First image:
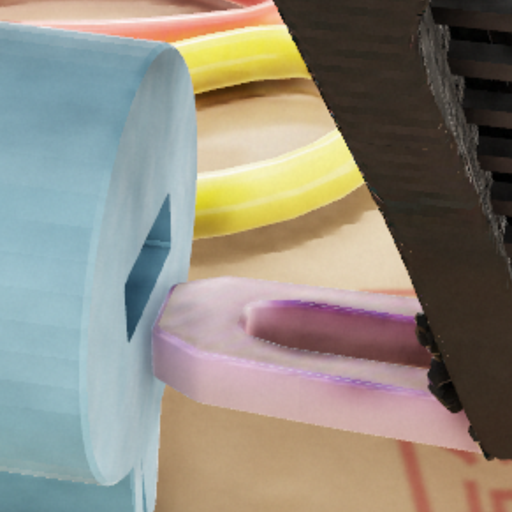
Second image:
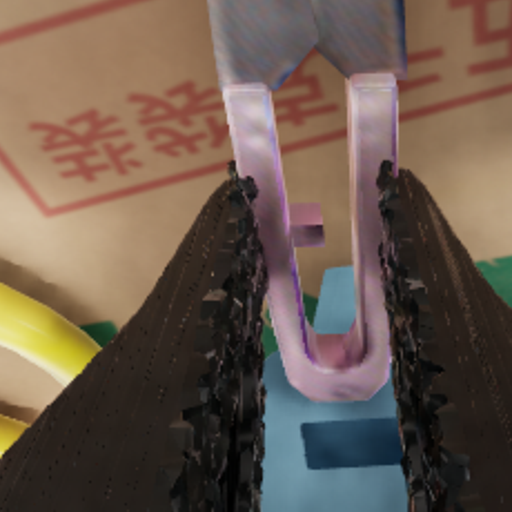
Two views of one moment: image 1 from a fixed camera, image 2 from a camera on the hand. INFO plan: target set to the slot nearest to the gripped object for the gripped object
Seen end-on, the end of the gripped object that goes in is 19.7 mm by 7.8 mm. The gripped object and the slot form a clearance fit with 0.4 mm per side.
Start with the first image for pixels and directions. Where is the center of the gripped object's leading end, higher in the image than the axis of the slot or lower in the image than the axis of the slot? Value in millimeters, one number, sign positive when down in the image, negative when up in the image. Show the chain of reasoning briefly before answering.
Leading end at x=160, y=329, slot at x=149, y=265
Gap along the axis ≈ 0.4 mm
Pushed straight in, it lands at x=157, y=329
Its miss has a component of 62.6 px down in the image
Scale that way ≈ 8.86 px/mm
Offset = 62.6 / 8.86 = 7.1 mm
Answer: 7.1
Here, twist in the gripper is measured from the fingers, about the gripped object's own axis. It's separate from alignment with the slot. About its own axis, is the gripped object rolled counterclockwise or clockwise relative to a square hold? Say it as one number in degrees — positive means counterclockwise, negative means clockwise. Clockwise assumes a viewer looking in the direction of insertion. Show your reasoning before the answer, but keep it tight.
Across its leading end, its midline runs from x=159, y=356 to x=161, y=302
Square in the fingers, that would run from x=159, y=355 to x=160, y=302
So it's rolled about 2° clockwise
Answer: -2
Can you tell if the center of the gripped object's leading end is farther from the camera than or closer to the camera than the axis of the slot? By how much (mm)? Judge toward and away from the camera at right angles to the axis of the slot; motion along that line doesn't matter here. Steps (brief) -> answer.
The first image: leading end at x=160, y=329, slot at x=149, y=265
The second image: leading end at x=338, y=383, slot at x=360, y=442
Let g be the gap along the axis, d the offset away from the first image's camera, and s the offset downward in the first image
s ≈ 7.1 mm
In the first image it looks 2.2 mm out along the axis: 0.98 g + 0.21 d = 2.2
In the second image it looks -3.6 mm across the axis (right is positive): -0.82 d + 0.57 s = -3.6
Solving: g = 0.2 mm, d = 9.3 mm
Answer: 9.3 mm farther
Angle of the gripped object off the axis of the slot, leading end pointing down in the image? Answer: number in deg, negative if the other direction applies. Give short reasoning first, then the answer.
Leading end at x=160, y=329
30 mm back along its center line: x=415, y=366
If it were straight, that would be at x=415, y=364
The difference has a component of 2.1 px down in the image
At about 8.68 px/mm, that's 2.1 / 8.68 = 0.2 mm
Its back end leans asin(0.2 / 30) = 0° that way
Answer: 0
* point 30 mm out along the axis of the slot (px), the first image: x=419, y=301
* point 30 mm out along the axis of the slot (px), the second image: x=356, y=342
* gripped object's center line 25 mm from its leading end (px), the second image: x=329, y=297
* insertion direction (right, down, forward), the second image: [0.04, 0.72, 0.70]
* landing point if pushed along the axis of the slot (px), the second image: x=338, y=384
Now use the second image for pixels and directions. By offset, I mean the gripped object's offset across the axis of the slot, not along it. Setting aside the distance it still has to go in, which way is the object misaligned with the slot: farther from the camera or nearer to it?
Farther
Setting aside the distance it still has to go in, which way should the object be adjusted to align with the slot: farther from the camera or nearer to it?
Nearer
